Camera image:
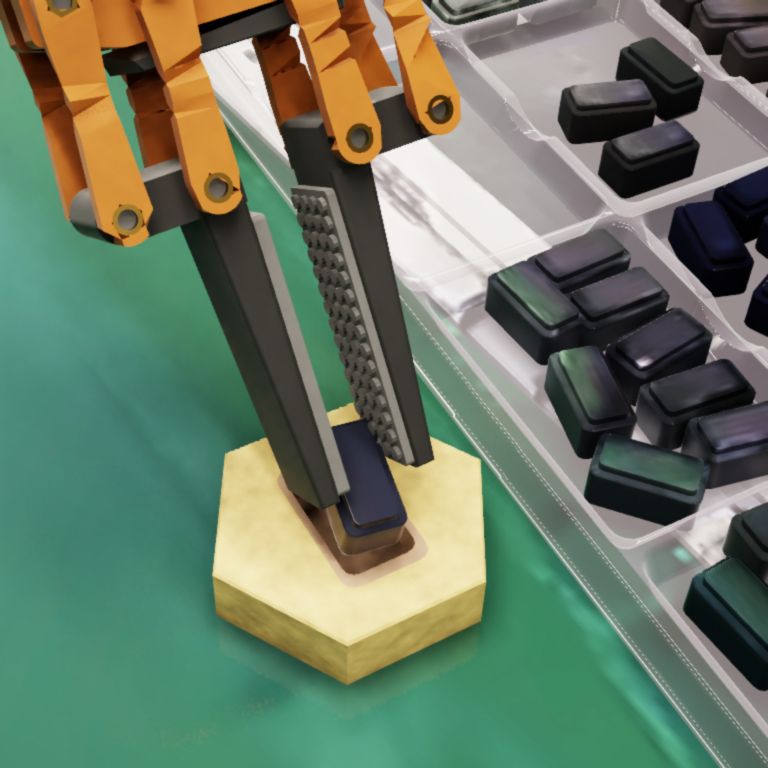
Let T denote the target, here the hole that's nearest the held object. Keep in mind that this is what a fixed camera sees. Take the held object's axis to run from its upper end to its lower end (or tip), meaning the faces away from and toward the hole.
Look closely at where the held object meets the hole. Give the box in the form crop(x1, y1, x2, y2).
crop(260, 420, 480, 640)
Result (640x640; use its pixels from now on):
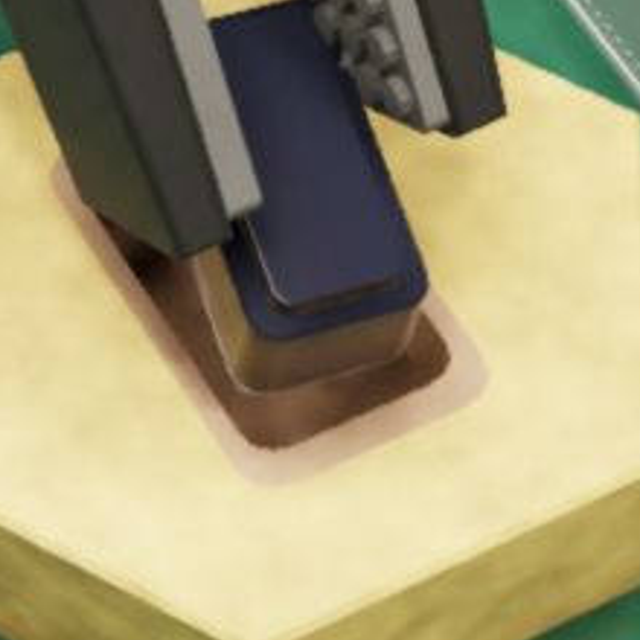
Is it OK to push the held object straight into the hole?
Not yet. Swing the held object's upper end 7 deg left and 13 deg away from the camera, pivoting on its lower end. Turn it 9 deg counterclockwise, as seen from its upper end. Then guide it straight in.
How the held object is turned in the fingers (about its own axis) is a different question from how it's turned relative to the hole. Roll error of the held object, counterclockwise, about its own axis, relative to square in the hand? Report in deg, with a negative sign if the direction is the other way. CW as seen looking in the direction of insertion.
-9
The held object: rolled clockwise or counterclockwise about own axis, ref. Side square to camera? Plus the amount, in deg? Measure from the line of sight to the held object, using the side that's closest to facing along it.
Counterclockwise, 34 deg
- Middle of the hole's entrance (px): (265, 273)
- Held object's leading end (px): (271, 226)
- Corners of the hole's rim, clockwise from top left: (73, 181), (272, 98), (464, 368), (258, 461)
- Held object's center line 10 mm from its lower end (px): (287, 170)
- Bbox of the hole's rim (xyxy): [73, 98, 464, 461]
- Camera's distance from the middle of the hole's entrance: 34.1 cm
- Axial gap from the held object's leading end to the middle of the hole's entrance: 5.9 mm
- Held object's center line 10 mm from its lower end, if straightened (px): (272, 145)
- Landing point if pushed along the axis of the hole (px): (270, 273)
